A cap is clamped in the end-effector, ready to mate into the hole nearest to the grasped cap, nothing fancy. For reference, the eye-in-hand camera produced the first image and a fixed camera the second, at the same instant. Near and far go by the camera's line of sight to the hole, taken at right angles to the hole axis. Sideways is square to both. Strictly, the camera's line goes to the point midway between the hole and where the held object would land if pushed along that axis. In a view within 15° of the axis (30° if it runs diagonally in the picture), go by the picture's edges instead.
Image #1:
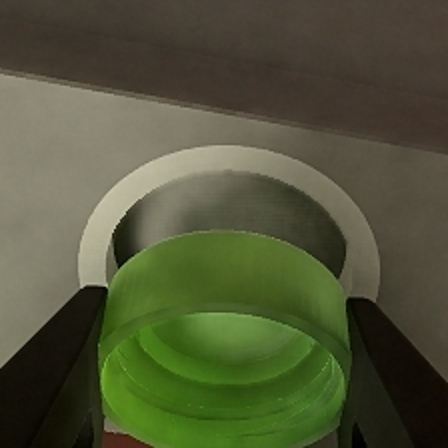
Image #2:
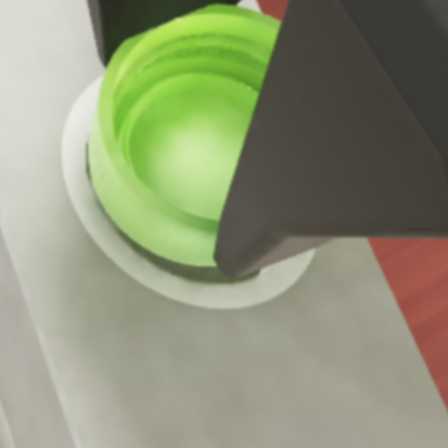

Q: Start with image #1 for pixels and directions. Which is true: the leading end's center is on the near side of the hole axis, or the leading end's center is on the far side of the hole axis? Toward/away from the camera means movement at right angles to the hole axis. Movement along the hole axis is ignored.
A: far side
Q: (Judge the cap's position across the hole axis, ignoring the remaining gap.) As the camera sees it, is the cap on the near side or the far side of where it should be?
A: the far side
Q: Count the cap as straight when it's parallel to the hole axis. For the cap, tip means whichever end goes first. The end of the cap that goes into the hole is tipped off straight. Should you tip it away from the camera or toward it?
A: away
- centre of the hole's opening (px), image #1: [228, 276]
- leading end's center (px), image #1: [226, 306]
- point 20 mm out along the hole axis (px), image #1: [226, 375]
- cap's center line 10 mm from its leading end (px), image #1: [224, 371]
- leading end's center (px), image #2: [197, 163]
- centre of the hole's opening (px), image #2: [193, 178]
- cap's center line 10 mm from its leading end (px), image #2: [218, 126]
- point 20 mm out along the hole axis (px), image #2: [270, 90]
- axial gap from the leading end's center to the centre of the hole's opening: 4 mm
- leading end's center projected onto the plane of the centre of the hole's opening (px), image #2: [182, 180]
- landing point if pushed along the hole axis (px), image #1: [227, 286]
